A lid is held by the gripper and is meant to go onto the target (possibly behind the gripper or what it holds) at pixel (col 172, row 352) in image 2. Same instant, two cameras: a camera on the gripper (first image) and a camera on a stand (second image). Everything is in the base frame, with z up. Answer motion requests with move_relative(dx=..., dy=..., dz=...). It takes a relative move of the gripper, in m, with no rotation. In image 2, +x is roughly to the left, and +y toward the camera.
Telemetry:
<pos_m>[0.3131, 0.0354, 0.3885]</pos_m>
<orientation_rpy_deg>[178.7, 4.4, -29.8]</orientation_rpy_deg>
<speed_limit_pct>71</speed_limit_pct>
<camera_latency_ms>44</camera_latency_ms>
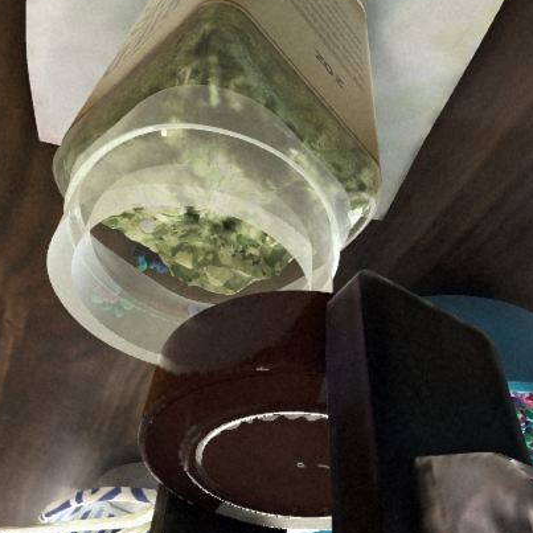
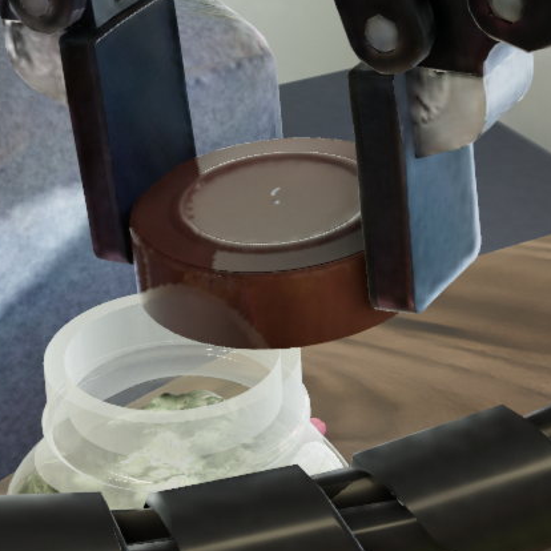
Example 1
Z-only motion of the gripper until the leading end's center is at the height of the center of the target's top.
move_relative(dx=0.0000, dy=0.0000, dz=-0.0035)
